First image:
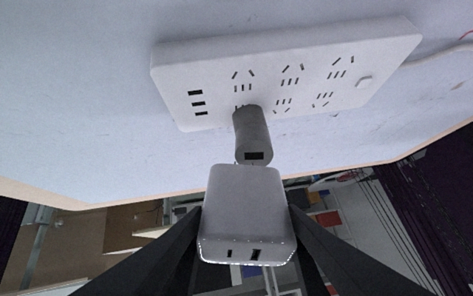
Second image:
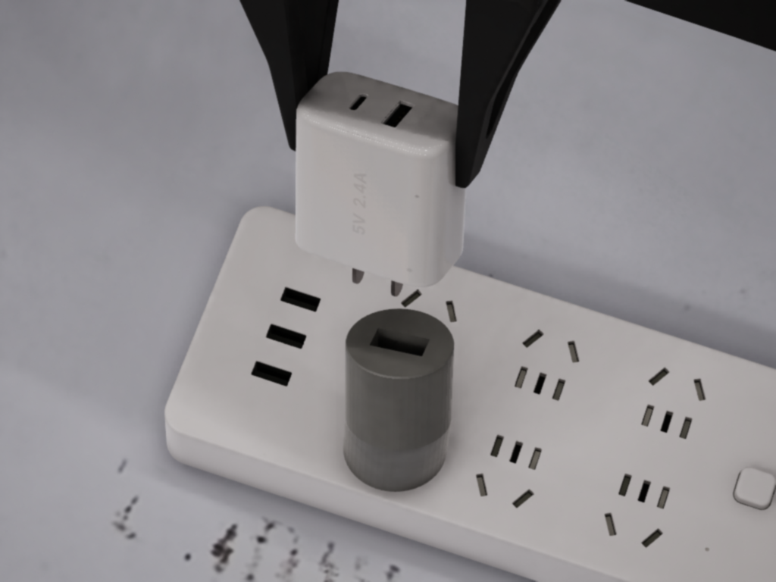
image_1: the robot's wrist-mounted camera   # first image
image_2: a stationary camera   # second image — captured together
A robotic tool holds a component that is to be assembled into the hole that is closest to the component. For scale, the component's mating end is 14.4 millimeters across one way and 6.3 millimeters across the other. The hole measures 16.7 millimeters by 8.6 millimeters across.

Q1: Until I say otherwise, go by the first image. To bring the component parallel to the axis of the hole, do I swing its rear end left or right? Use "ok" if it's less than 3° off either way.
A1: ok
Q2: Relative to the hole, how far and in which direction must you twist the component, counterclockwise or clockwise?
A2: Twist it 9° counterclockwise.
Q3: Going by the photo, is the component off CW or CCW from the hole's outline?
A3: It's off 9° CW.
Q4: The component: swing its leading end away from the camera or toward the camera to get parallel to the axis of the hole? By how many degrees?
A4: 0°
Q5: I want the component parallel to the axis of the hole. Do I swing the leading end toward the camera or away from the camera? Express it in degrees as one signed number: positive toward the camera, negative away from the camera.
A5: 0
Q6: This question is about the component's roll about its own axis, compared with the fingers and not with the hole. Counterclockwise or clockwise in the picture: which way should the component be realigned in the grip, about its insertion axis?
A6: counterclockwise
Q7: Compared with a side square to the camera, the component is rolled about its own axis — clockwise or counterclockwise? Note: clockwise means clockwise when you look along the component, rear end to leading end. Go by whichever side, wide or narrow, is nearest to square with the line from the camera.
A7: clockwise
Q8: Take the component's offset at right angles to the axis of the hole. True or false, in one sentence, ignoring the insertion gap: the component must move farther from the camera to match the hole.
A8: True, it must move farther from the camera.
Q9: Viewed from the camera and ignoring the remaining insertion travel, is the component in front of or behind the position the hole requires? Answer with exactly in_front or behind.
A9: in_front
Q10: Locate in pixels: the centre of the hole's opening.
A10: x=254, y=156
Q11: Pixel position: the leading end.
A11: x=243, y=163
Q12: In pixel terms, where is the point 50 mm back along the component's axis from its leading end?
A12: x=244, y=223
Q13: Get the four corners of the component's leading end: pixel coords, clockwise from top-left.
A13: x=234, y=160, x=253, y=161, x=252, y=166, x=233, y=165
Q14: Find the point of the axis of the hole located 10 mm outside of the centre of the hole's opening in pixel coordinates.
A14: x=254, y=164
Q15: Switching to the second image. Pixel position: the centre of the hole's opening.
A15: x=399, y=342
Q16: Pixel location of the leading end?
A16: x=377, y=288
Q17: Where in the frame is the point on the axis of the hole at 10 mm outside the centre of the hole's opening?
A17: x=400, y=316
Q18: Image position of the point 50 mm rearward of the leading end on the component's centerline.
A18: x=381, y=154
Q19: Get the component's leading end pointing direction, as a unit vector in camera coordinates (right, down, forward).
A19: [-0.02, 0.78, 0.62]
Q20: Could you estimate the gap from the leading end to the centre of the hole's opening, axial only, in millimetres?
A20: 14.7 mm
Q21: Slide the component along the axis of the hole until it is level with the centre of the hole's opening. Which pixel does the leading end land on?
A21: x=377, y=325
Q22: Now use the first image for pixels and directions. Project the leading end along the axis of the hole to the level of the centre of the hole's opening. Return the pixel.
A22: x=243, y=151
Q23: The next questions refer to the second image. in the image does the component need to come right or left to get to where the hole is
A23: right
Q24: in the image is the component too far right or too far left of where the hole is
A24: too far left
